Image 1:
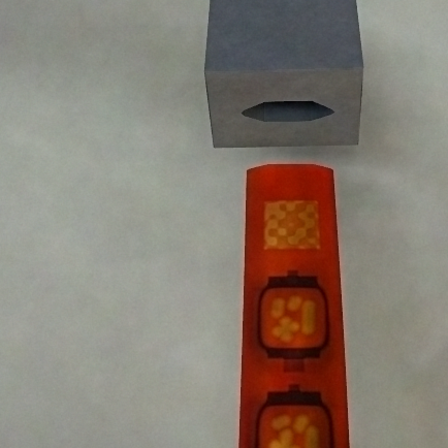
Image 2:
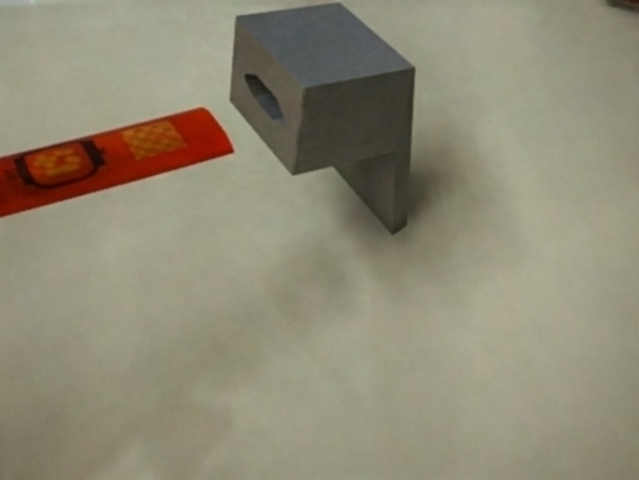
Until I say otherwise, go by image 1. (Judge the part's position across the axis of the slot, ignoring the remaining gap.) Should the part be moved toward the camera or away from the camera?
toward the camera
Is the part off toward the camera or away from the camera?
away from the camera
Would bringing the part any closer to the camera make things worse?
No
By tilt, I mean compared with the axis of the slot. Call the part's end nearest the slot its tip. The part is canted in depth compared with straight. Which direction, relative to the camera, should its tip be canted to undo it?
Away from the camera
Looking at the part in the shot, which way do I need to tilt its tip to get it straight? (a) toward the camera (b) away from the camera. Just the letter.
b
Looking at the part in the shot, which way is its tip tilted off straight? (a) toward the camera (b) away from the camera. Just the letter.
a
